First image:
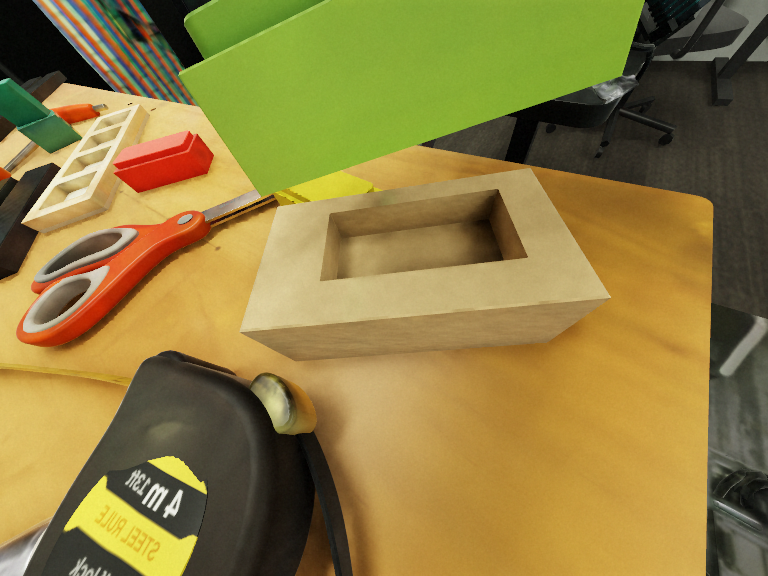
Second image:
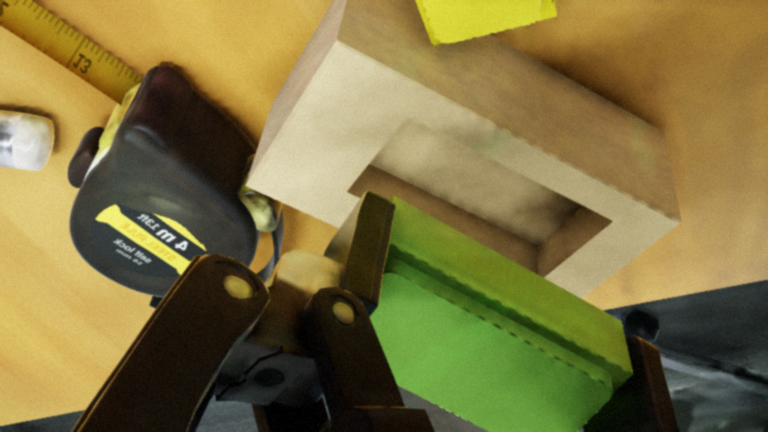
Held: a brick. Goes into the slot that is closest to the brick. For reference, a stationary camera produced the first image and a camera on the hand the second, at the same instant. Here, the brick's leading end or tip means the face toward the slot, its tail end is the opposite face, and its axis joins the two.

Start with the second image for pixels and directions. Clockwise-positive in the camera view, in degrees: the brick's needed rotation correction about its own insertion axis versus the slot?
2°

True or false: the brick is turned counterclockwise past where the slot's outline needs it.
True

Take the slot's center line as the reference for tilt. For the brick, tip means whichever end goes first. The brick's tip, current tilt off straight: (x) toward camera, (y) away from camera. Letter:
y
